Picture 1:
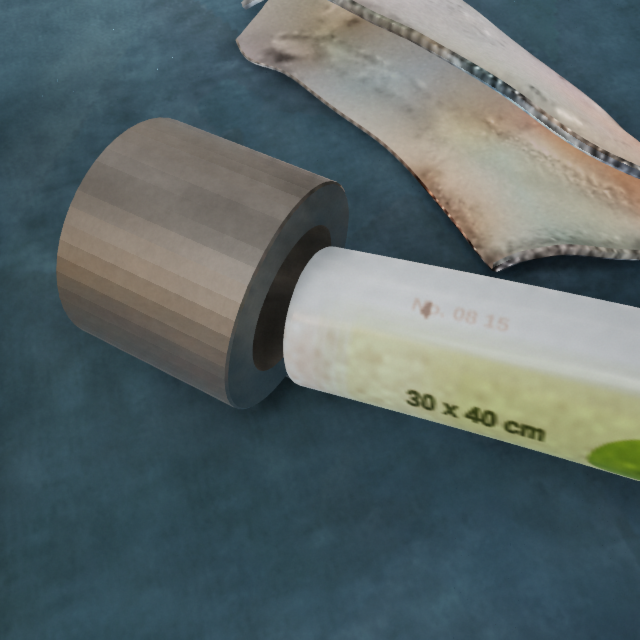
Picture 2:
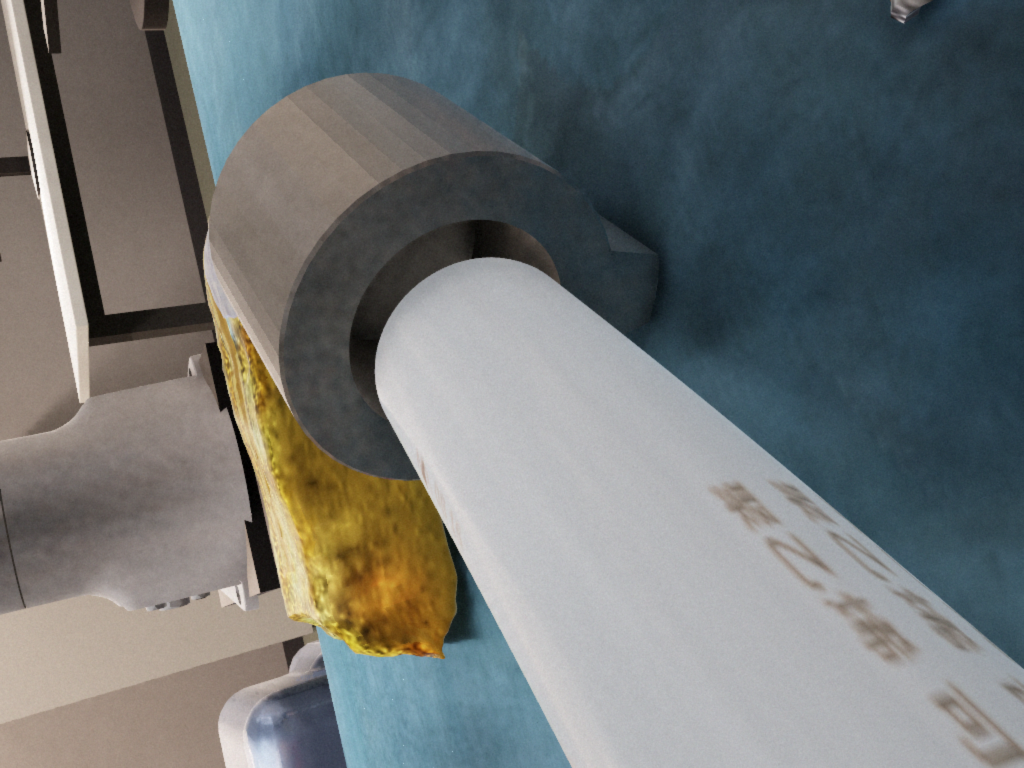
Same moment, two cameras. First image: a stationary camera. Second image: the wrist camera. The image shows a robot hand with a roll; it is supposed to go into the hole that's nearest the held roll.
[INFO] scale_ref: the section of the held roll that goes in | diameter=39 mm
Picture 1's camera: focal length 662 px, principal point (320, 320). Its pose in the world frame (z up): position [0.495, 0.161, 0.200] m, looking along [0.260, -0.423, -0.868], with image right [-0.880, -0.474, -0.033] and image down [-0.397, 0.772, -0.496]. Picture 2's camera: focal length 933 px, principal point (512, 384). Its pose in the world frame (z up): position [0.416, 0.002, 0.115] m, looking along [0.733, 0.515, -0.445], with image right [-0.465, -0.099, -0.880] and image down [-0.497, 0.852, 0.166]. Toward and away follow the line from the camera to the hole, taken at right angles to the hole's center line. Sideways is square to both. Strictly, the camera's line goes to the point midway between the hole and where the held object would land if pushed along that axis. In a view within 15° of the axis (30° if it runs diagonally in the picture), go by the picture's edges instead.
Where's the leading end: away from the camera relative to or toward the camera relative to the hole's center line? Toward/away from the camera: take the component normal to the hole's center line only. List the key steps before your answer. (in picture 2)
Picture 2: leading end at (477, 357), hole at (460, 331)
Picture 1: leading end at (311, 314), hole at (294, 299)
Let g be the gap along the axis, d the offset away from picture 2's camera, and s the offset to the right in picture 2
s ≈ -0.9 mm
In picture 2 it looks 5.4 mm out along the axis: 0.62 g + 0.78 d = 5.4
In picture 1 it looks 6.0 mm out along the axis: 0.95 g + 0.07 d + 0.3 s = 6.0
Solving: g = 6.5 mm, d = 1.8 mm
So: Away

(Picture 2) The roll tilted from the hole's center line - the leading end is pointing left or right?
Right

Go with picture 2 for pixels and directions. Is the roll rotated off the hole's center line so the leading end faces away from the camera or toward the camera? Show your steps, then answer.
If it were straight, the roll would be seen about 40° from end-on
It's seen about 30° from end-on
Its rear end leans 40 - 30 = 10° toward the camera, so its leading end points away from the camera
So: Away
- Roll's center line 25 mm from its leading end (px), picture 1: (399, 336)
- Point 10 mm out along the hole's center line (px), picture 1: (326, 313)
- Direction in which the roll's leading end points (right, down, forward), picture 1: [-0.92, -0.23, 0.33]
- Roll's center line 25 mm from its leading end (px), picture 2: (527, 418)
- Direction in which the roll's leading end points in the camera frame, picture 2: [-0.34, -0.41, 0.84]
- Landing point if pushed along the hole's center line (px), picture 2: (462, 340)
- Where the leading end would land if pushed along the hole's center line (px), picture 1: (290, 305)

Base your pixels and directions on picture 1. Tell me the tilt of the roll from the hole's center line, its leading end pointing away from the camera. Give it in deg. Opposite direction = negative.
+4

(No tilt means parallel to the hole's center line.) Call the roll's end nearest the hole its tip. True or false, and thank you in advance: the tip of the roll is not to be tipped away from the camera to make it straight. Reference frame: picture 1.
True

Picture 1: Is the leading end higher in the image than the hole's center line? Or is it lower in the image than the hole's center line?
Lower
